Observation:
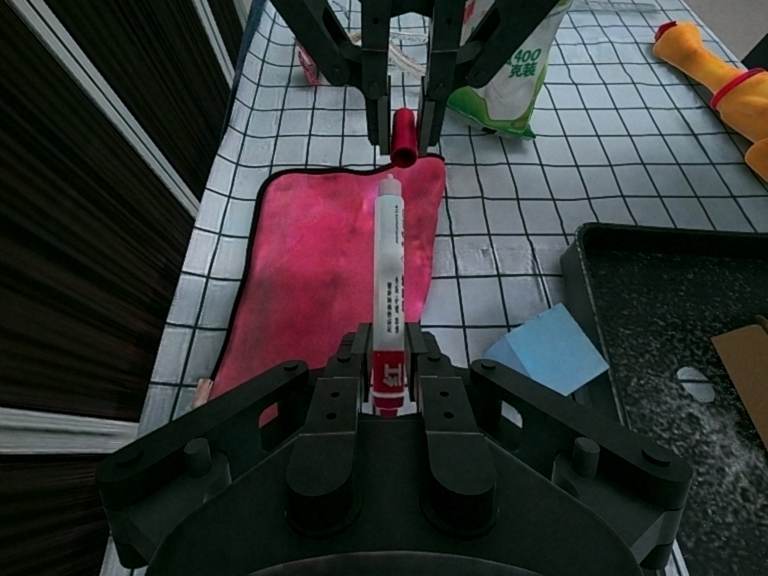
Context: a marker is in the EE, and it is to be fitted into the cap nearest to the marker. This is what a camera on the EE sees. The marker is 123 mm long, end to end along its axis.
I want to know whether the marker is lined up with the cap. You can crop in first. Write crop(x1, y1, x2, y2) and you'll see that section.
crop(310, 110, 470, 270)
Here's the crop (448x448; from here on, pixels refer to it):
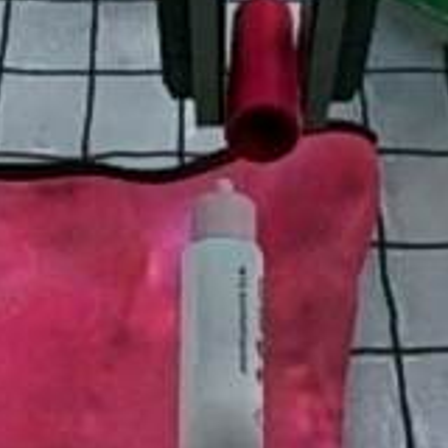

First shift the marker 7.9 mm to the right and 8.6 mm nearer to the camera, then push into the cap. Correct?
Not yet. That move goes the wrong way. Tilt the marker's rear end 16 degrees nearer to the camera, pivoting on its leading end. Shift the marker 7.9 mm to the right and 8.6 mm further from the camera. Then push it straight in.
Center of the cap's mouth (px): [262, 135]
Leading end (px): [222, 179]
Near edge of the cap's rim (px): [263, 107]
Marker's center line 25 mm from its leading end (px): [222, 303]
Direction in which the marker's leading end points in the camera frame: [0.01, -0.98, 0.17]
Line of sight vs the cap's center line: 42 degrees

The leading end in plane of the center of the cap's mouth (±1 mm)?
No
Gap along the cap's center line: 21.3 mm
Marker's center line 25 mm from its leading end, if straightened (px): [219, 283]
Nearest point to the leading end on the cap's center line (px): [262, 212]
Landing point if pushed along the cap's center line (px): [224, 101]
